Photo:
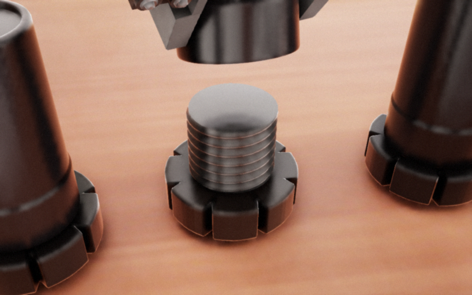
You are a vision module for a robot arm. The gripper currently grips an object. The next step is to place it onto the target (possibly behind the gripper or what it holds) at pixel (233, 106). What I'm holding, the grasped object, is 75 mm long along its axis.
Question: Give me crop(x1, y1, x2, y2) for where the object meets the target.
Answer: crop(100, 0, 310, 210)
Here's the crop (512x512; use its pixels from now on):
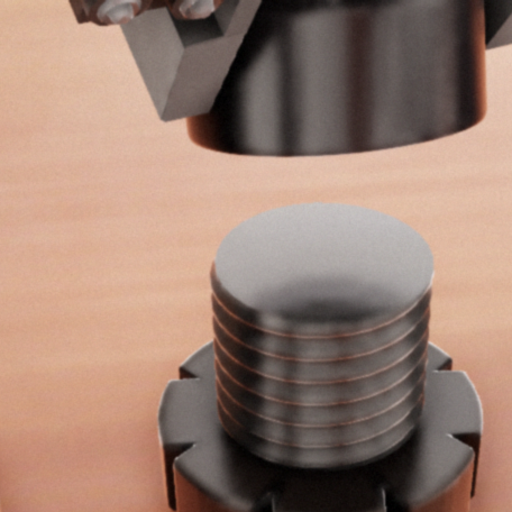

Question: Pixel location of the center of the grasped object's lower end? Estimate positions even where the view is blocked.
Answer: [337, 123]

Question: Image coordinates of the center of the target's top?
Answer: [323, 258]

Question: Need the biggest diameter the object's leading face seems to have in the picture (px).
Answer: 298 px

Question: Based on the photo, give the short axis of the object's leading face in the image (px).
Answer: 59 px

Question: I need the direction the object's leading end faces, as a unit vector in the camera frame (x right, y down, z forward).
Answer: [0.08, 0.93, 0.37]

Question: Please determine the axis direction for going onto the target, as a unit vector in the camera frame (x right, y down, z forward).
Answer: [-0.01, 0.80, 0.61]

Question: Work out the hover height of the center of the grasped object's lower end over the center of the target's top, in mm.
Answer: 24.6 mm

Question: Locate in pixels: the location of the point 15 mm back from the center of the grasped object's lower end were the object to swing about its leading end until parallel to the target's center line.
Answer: [338, 24]

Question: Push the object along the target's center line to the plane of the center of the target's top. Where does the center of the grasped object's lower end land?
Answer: [335, 267]

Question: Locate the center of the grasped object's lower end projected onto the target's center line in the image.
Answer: [325, 116]

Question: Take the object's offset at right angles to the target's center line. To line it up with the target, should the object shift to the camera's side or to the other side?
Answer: the other side

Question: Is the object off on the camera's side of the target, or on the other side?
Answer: the camera's side

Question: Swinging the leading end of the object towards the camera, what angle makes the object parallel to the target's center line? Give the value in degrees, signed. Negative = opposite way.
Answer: -15

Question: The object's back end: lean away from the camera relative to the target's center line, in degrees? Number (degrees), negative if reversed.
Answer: +15

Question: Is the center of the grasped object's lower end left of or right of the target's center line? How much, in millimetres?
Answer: Right, 1.8 mm

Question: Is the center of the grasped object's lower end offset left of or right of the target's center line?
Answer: Right

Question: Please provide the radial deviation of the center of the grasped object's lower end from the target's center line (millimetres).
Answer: 2.9 mm
